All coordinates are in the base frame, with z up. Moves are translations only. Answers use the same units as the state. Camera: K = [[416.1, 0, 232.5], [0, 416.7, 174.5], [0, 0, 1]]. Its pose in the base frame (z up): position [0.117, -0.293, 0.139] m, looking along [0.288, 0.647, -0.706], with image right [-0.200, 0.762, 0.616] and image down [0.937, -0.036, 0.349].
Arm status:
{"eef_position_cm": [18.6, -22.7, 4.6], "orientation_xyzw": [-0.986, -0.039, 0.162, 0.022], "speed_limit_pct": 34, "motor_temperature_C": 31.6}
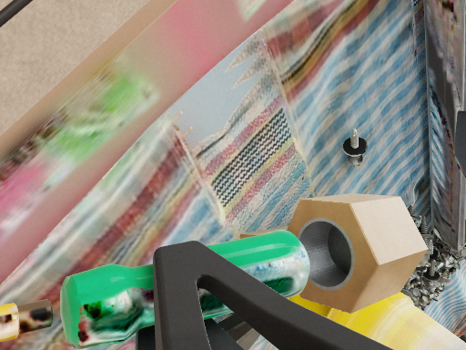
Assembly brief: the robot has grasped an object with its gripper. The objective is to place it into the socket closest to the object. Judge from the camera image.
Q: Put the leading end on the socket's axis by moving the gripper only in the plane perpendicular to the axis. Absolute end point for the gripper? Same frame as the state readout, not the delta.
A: [19.1, -22.7, 4.0]
